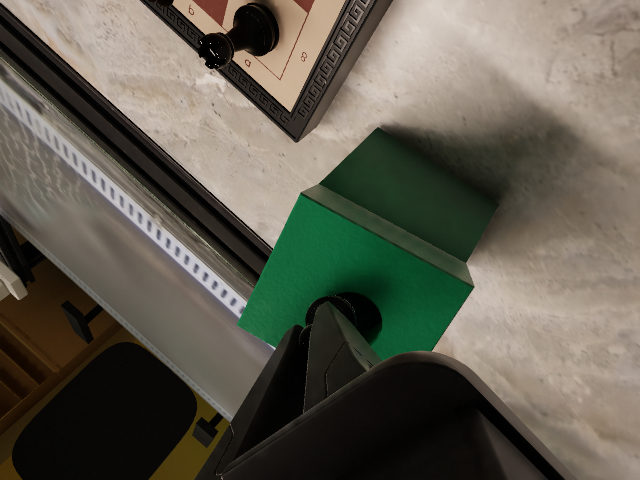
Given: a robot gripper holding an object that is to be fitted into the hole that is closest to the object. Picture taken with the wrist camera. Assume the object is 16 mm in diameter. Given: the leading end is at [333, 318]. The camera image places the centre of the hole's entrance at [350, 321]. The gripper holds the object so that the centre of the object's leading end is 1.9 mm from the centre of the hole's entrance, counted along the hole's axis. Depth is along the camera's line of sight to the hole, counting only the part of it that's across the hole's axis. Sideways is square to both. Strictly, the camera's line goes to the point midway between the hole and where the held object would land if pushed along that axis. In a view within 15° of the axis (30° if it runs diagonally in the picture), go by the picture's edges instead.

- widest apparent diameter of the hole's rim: 64 px
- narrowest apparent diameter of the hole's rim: 57 px
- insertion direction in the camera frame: [0.22, -0.23, 0.95]
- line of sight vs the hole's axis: 25.4 degrees
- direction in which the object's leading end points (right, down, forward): [0.28, -0.11, 0.95]
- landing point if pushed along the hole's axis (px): [335, 315]
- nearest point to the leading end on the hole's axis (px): [349, 324]
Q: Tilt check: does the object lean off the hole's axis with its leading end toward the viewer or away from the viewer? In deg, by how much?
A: away, 5.1 degrees
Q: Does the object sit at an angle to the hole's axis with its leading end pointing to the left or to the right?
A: right
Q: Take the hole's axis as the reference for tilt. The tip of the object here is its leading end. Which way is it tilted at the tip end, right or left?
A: right
